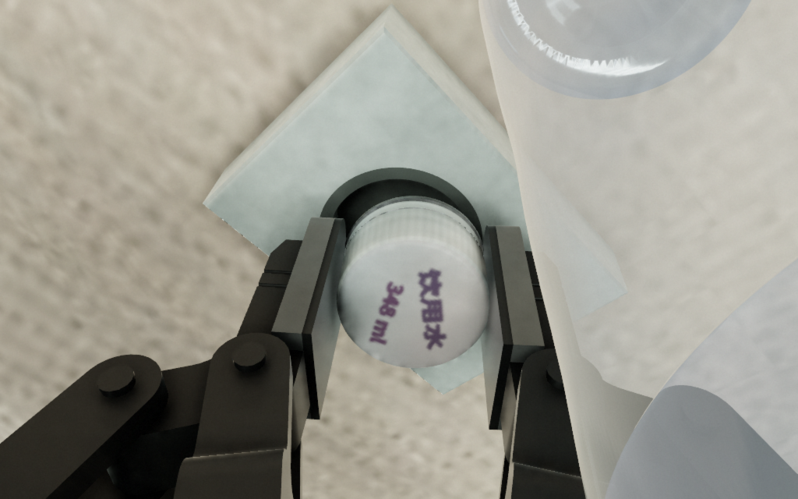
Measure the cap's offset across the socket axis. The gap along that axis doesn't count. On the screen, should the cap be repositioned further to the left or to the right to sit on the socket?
It should be repositioned further to the left.

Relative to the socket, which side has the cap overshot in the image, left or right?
Right

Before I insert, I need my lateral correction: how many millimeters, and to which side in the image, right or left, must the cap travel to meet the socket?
3.7 mm, left

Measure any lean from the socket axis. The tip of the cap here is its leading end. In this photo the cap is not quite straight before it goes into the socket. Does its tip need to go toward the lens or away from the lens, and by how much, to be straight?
Toward the lens, 9.0°

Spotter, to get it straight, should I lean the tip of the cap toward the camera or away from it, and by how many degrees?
Toward the camera, 9.0°

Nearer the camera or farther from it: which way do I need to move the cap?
Farther from it.

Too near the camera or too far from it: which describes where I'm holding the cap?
Too near the camera.

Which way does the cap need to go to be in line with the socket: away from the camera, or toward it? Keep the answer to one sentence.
It needs to go away from the camera.
